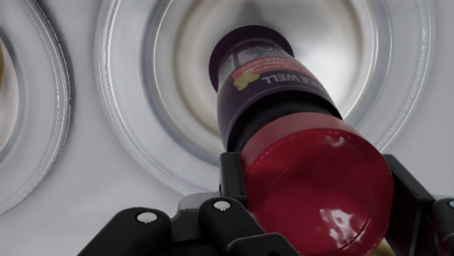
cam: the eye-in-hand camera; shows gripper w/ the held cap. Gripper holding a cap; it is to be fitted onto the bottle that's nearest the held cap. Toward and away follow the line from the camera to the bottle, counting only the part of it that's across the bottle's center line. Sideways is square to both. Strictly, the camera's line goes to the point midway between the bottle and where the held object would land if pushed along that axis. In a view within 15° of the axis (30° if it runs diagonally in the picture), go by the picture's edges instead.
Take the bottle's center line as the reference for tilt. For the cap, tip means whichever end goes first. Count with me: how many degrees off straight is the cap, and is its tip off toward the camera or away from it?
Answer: 10 degrees, away from the camera.
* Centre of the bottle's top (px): x=294, y=161
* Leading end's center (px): x=304, y=181
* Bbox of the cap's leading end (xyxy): [232, 111, 374, 245]
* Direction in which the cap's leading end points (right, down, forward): [-0.05, -0.28, 0.96]
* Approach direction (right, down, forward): [-0.10, -0.44, 0.89]
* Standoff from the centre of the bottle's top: 13.9 mm
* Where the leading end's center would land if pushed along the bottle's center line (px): x=295, y=161
